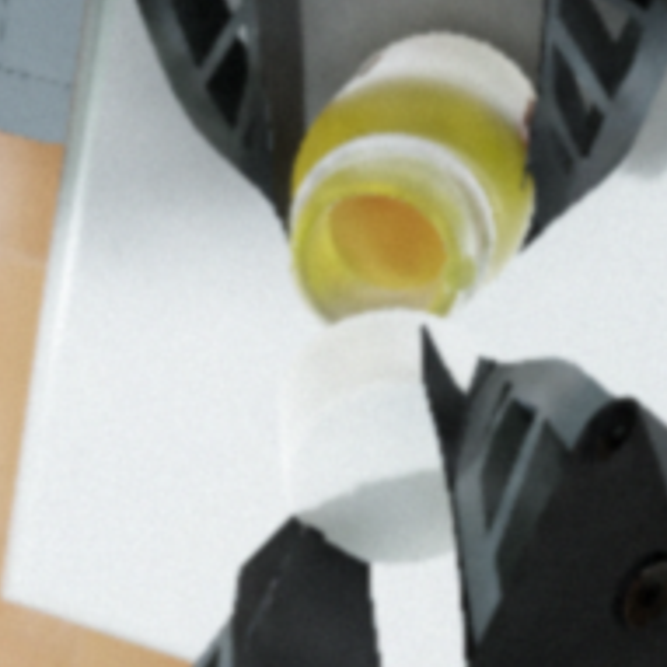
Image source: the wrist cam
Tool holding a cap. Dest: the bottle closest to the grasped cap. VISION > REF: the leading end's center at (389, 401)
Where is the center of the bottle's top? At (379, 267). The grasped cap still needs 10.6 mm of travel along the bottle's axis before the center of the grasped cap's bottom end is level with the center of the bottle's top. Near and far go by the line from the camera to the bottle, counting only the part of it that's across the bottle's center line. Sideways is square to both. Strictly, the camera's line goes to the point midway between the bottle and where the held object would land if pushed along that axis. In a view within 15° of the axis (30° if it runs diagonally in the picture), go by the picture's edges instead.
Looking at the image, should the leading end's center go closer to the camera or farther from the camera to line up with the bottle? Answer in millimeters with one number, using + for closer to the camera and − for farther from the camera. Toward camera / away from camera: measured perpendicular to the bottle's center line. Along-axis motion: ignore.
14
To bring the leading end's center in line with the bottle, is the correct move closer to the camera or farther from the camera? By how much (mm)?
Closer, 14 mm
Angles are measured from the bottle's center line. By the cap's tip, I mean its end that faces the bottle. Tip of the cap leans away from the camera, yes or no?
No
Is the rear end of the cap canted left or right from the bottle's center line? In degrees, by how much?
Right, 17°
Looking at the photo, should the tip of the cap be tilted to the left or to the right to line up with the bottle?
To the right.
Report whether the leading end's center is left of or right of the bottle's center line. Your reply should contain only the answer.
Right
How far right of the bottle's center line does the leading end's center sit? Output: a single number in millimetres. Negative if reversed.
9
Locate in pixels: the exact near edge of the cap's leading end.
(431, 312)
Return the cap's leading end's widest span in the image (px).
222 px
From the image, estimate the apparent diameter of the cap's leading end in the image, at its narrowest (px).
178 px
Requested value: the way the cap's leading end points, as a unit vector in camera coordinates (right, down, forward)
[-0.04, -0.47, 0.88]
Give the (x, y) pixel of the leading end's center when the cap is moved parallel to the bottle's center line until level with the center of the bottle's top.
(401, 370)
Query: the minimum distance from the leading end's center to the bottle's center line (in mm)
16 mm
